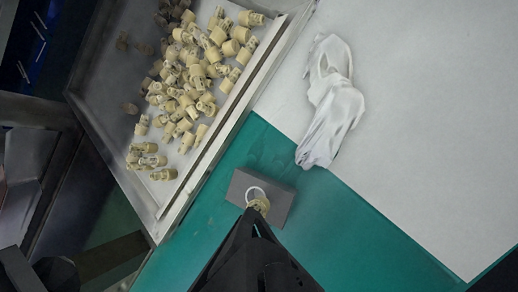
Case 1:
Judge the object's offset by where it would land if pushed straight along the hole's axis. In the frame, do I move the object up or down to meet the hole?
up
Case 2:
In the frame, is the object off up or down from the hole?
down
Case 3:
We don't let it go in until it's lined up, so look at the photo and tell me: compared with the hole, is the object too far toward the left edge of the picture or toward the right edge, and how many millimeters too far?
Toward the right edge, 12.8 mm
